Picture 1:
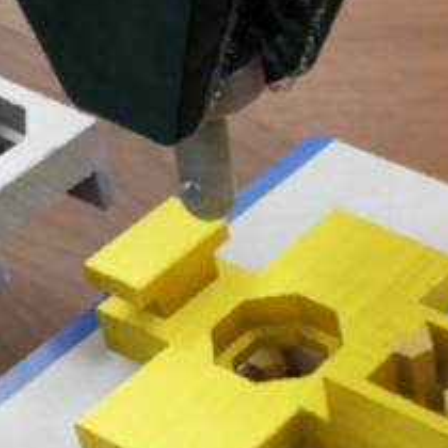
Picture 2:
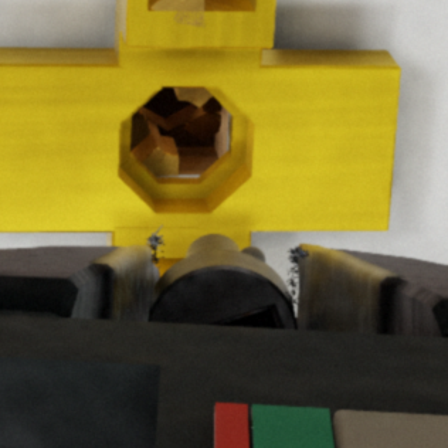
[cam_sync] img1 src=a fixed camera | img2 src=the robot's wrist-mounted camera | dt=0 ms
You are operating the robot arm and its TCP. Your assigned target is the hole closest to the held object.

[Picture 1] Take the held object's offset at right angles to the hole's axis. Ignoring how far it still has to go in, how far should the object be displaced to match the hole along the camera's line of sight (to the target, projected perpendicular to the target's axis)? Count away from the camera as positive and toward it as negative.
-3.3 mm
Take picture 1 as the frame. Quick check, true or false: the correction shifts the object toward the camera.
True
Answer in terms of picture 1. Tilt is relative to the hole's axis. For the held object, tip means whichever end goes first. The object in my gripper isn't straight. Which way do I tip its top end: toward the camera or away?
Toward the camera.
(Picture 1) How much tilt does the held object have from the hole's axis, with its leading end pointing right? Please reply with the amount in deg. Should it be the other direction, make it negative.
-3
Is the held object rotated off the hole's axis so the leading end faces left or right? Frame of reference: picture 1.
Left
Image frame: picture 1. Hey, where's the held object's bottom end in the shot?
[211, 213]
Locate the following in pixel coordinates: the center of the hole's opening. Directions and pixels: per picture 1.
[276, 337]
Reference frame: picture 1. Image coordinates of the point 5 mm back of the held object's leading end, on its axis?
[205, 171]
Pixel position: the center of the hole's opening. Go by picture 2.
[186, 150]
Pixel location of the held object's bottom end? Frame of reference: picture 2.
[213, 254]
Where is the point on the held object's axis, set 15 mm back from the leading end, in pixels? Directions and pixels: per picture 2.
[220, 320]
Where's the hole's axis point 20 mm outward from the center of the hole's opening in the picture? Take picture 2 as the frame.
[210, 221]
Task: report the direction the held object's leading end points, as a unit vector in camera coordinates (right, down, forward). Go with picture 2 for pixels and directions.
[-0.02, -0.25, 0.97]
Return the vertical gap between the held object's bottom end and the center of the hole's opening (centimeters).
1.57 cm
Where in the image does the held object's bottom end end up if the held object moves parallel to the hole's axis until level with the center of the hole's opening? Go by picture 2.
[194, 196]
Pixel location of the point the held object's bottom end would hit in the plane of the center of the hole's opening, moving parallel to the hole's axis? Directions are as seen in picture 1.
[234, 325]
